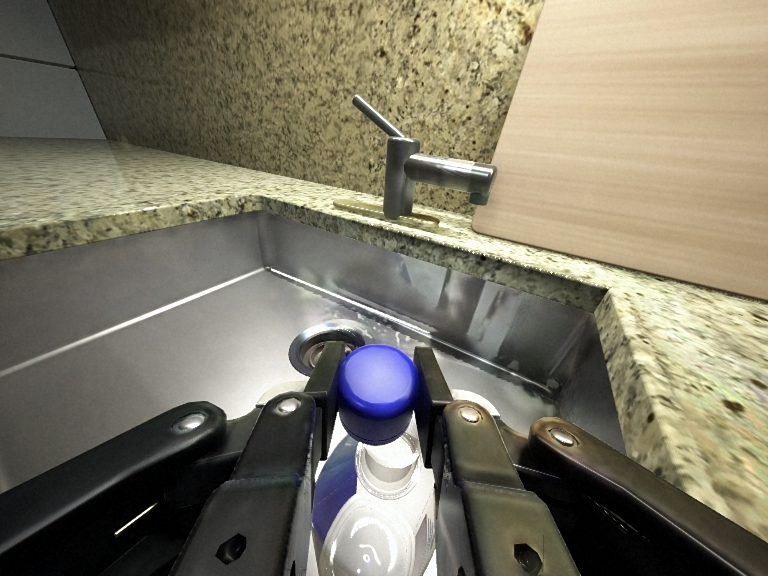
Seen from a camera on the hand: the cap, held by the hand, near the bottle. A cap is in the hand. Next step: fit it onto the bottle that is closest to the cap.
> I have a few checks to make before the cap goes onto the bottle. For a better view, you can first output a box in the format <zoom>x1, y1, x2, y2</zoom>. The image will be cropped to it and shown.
<zoom>290, 360, 450, 520</zoom>
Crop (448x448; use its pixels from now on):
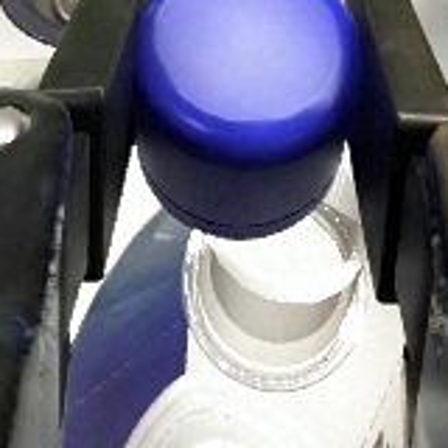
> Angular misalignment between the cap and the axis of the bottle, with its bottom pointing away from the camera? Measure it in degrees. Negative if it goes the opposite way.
4
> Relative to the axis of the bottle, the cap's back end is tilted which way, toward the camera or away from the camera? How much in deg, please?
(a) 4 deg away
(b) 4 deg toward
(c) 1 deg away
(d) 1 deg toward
b
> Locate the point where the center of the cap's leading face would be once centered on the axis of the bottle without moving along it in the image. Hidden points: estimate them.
(296, 160)
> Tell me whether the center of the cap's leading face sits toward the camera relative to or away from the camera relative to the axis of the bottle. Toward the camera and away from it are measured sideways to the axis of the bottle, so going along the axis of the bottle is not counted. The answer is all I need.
Away
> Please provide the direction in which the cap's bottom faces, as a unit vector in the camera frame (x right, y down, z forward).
[-0.07, 0.81, 0.58]
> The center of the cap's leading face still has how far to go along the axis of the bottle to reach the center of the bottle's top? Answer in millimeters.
11.9 mm
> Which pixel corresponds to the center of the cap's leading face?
(239, 128)
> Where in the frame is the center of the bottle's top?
(288, 206)
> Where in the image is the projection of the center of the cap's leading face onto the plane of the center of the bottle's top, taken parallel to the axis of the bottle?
(235, 174)
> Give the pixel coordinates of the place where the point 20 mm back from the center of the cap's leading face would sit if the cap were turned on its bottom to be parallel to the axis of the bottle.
(249, 35)
